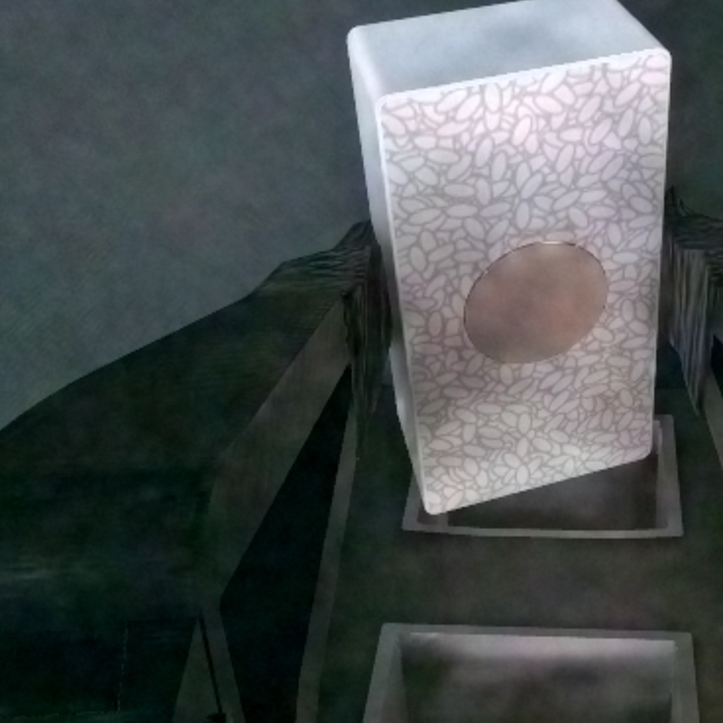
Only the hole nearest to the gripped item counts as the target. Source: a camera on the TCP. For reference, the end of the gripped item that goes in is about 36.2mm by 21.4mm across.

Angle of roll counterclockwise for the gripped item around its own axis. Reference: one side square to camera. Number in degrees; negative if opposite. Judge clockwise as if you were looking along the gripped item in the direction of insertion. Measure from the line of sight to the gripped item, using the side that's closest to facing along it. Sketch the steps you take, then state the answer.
Across its leading end, its midline runs from (412, 467) to (626, 411)
Square to the camera, that would run from (410, 445) to (633, 432)
So it's rolled about 15° counterclockwise
So: 15

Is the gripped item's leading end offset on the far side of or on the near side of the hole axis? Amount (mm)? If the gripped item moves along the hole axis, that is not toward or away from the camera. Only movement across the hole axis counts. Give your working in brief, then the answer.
Leading end at (522, 438), hole at (544, 470)
Gap along the axis ≈ 4.5 mm
Pushed straight in, it lands at (523, 458)
Its miss has a component of 12.6 px to the far side
Scale that way ≈ 4.73 px/mm
Offset = 12.6 / 4.73 = 2.7 mm
So: 2.7 mm to the far side

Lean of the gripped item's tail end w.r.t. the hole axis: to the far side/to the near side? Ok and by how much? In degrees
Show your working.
Leading end at (522, 438)
50 mm back along its center line: (508, 174)
If it were straight, that would be at (509, 170)
The difference has a component of 3.7 px to the near side
At about 3.85 px/mm, that's 3.7 / 3.85 = 1.0 mm
Its tail end leans asin(1.0 / 50) = 1° that way, so its leading end points to the far side
So: 1° to the near side

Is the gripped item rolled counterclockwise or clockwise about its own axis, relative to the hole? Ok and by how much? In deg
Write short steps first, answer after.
Across its leading end, its midline runs from (412, 467) to (626, 411)
Matched to the hole, that would run from (411, 437) to (634, 440)
So it's rolled about 21° counterclockwise
So: 21° counterclockwise

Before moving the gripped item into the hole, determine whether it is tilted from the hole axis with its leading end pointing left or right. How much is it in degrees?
0°
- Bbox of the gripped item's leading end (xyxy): [399, 369, 651, 519]
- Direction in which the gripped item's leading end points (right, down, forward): [0.03, 0.85, 0.53]
